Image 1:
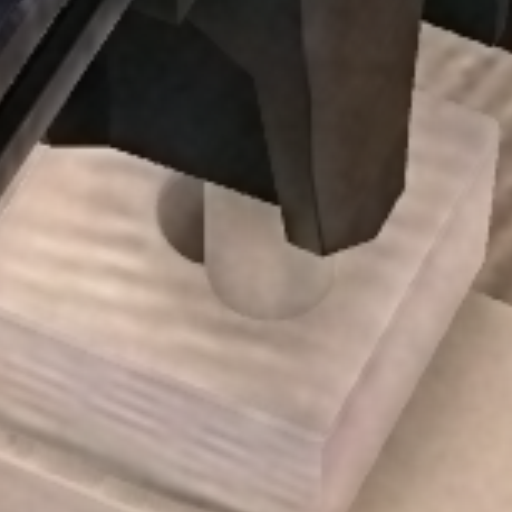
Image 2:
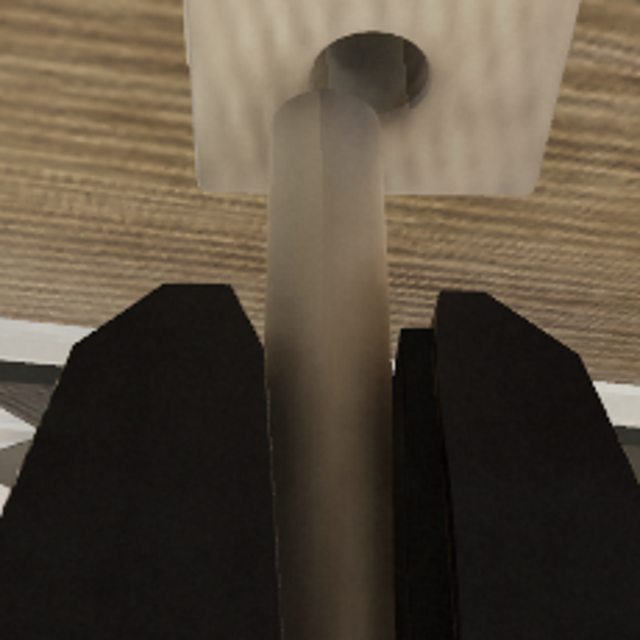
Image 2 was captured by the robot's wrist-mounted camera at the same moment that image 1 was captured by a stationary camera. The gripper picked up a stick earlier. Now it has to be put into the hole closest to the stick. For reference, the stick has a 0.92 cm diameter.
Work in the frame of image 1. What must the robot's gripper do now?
Move the stick 3.2 mm left and 5.4 mm farther from the camera. Then guide it straight in.
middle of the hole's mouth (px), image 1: [226, 208]
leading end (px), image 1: [271, 268]
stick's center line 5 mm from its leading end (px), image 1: [272, 225]
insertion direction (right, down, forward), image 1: [0.08, 0.52, 0.85]
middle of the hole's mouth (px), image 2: [371, 80]
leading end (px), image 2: [325, 126]
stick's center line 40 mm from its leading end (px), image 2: [330, 578]
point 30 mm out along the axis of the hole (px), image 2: [387, 393]
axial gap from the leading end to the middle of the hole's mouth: 0.3 mm
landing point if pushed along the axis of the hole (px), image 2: [325, 124]
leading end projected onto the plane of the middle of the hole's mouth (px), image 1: [271, 270]
